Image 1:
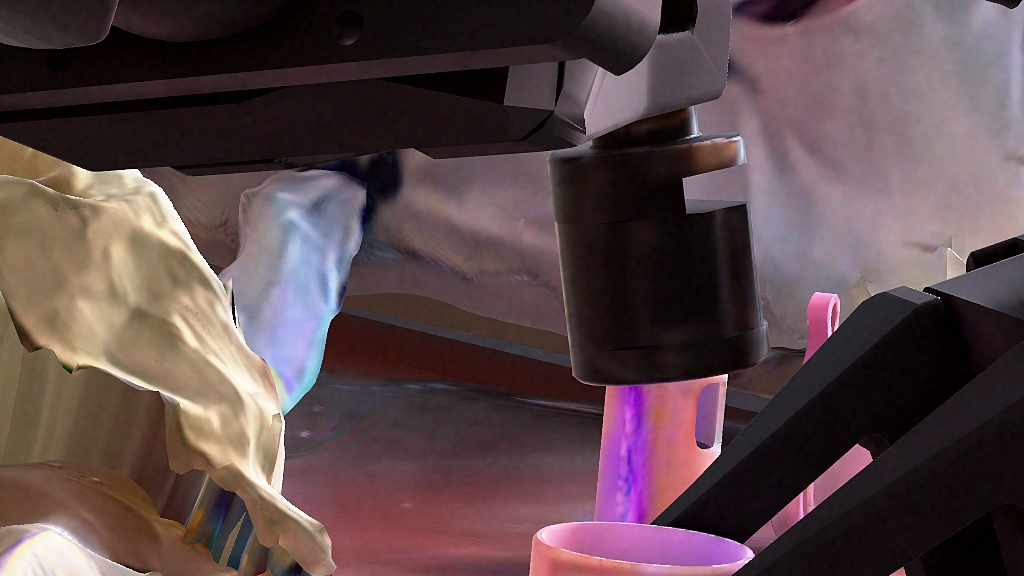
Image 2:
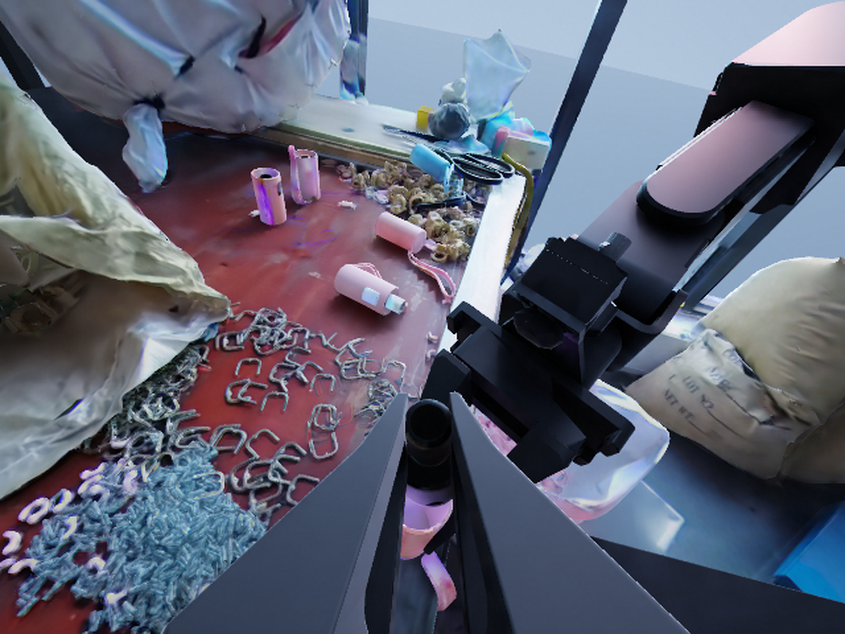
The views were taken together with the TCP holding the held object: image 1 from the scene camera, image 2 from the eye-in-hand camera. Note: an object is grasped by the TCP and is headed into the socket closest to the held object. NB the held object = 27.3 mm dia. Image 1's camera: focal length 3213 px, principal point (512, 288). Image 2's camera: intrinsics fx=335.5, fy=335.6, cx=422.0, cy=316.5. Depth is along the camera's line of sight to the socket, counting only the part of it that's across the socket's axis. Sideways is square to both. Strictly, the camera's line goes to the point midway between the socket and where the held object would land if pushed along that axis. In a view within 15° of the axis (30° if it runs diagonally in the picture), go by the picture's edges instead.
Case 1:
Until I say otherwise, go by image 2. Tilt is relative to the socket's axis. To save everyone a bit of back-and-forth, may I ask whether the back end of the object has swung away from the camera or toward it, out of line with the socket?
Toward

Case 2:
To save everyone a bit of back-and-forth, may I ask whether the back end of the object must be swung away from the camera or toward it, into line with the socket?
Away

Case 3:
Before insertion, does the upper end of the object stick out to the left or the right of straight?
left

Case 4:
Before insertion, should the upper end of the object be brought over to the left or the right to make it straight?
right

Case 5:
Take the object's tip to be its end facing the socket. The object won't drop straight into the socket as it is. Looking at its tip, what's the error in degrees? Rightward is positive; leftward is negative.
+6°

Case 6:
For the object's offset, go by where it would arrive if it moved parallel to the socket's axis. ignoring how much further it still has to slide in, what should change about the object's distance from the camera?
make it closer

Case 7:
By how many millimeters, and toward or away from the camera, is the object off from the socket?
2.1 mm away from the camera.
